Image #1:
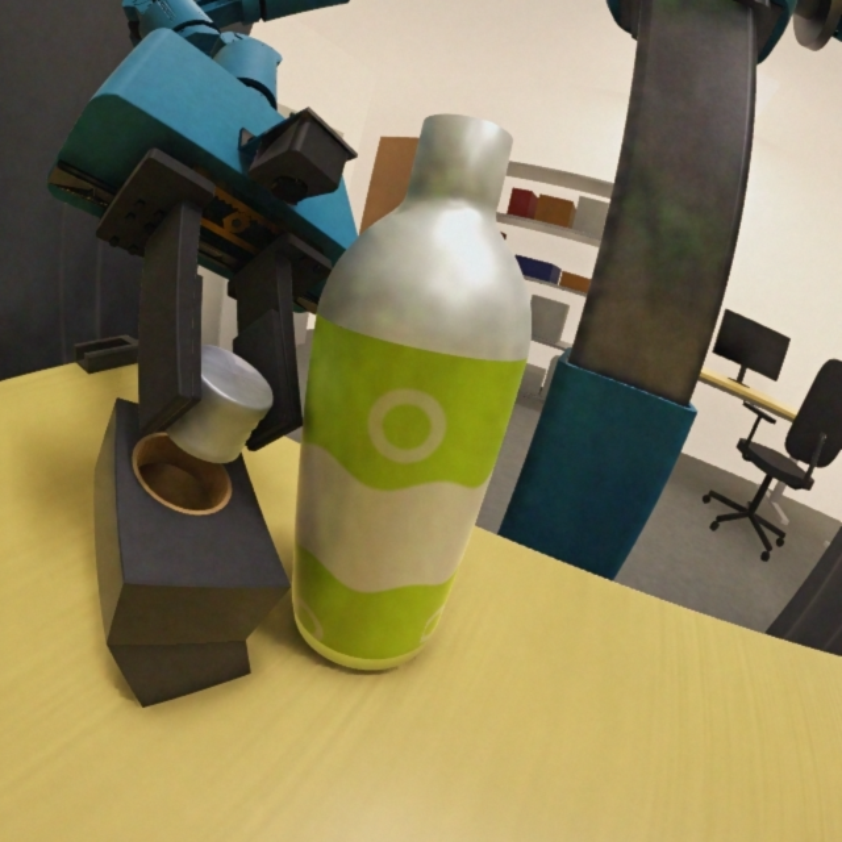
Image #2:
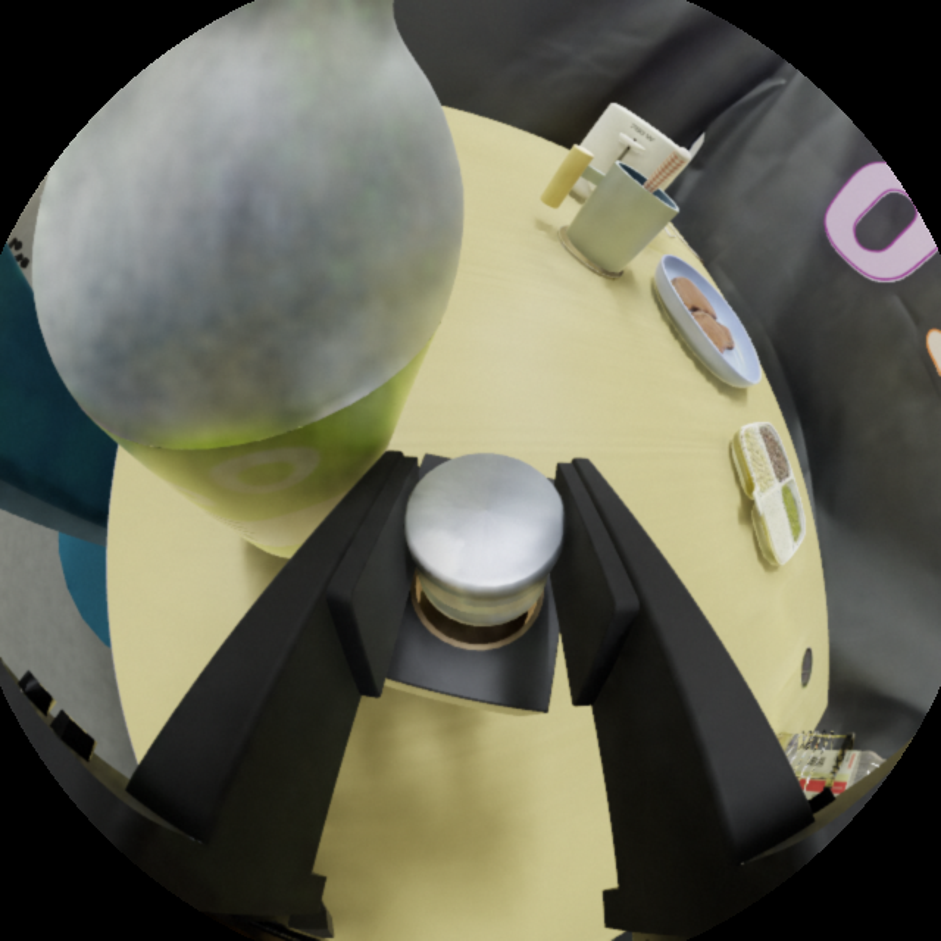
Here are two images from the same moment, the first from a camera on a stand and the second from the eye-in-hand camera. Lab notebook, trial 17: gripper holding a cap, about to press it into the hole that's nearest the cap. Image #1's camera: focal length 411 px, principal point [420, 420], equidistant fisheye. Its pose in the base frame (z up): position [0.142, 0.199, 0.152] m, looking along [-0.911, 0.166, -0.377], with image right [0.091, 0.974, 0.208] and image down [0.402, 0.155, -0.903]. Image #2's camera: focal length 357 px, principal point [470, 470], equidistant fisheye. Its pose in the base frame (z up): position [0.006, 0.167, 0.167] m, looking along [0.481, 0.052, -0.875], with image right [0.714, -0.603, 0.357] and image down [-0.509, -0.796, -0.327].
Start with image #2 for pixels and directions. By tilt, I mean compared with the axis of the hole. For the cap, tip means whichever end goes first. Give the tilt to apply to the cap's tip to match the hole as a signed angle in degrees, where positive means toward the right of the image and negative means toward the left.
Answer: -3.4°
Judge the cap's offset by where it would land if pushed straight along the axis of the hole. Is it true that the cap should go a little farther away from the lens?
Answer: Yes
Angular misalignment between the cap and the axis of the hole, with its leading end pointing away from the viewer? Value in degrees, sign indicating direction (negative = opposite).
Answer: 0.9
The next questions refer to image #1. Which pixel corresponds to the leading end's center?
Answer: [199, 431]
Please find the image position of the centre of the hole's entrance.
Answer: [183, 470]
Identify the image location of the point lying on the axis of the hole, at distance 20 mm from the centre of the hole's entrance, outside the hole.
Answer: [206, 424]
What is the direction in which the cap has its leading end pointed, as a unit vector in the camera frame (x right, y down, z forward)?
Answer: [-0.64, 0.74, 0.21]
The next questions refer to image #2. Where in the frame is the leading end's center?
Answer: [483, 565]
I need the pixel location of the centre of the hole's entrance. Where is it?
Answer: [477, 584]
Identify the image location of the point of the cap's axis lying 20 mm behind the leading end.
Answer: [485, 518]
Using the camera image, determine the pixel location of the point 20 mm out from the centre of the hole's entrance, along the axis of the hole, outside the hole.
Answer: [484, 550]
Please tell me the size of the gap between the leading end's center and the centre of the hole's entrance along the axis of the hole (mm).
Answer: 15.8 mm
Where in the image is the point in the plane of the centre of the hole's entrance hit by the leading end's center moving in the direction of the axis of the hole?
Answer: [478, 590]
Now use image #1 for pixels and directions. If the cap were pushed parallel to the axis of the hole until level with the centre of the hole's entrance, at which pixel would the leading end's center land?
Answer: [181, 467]
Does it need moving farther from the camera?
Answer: No.
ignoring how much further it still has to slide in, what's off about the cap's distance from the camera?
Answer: it's too far
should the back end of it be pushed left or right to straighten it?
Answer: left
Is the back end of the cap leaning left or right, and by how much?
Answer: Right, 2.6°
